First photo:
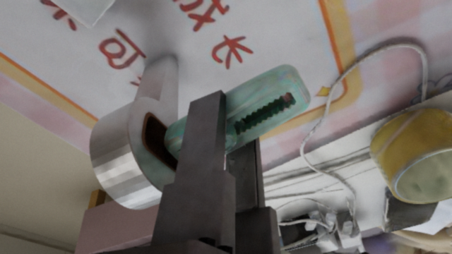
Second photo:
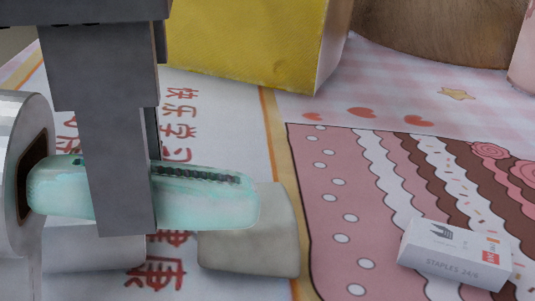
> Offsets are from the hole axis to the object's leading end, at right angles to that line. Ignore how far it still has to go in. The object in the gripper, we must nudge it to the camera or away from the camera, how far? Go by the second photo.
Away from the camera, 5.7 mm.

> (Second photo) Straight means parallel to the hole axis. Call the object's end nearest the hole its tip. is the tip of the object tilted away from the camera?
no

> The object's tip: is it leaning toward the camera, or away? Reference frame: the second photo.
toward

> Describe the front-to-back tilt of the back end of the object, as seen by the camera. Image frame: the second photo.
Leaning away from the camera

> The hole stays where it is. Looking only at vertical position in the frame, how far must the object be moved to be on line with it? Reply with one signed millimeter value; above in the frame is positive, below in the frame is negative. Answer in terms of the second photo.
+2.0 mm
